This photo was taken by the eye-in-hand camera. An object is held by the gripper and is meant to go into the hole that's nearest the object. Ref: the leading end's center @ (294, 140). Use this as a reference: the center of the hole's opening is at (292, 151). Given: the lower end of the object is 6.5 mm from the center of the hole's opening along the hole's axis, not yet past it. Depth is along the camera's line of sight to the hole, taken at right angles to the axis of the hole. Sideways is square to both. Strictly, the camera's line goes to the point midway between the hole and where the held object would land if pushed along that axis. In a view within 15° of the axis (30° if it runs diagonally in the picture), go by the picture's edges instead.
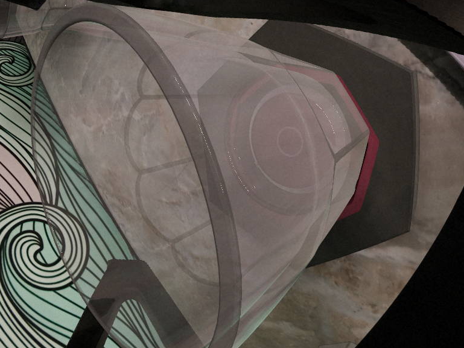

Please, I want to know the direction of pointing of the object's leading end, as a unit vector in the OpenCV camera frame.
[0.71, -0.17, 0.68]
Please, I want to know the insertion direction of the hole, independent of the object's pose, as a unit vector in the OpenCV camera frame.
[0.68, -0.20, 0.71]
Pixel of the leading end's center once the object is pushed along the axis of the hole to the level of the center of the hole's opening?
(300, 137)
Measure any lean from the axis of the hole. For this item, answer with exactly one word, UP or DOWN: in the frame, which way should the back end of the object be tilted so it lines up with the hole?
DOWN
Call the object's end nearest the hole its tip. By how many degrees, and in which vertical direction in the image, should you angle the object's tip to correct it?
2.0° up
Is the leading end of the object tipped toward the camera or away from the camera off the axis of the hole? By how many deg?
Toward, 1.5°
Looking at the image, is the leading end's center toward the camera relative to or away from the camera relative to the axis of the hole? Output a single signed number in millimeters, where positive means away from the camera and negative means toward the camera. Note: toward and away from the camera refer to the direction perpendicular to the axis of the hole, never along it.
-6.5
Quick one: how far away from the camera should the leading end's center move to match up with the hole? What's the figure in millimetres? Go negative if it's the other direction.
6.5
